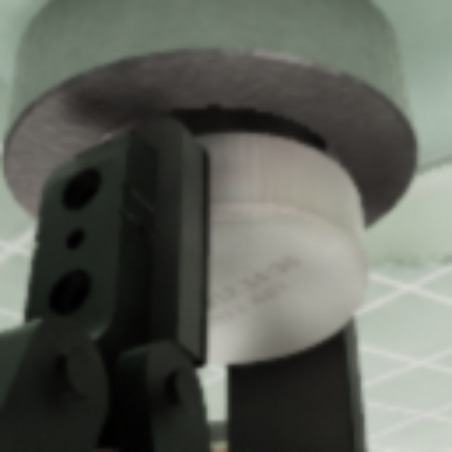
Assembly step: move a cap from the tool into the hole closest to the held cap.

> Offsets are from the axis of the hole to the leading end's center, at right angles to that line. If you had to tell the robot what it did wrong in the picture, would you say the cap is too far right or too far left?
I'd say it's too far right.
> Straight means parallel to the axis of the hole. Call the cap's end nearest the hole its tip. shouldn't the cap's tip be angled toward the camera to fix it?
yes
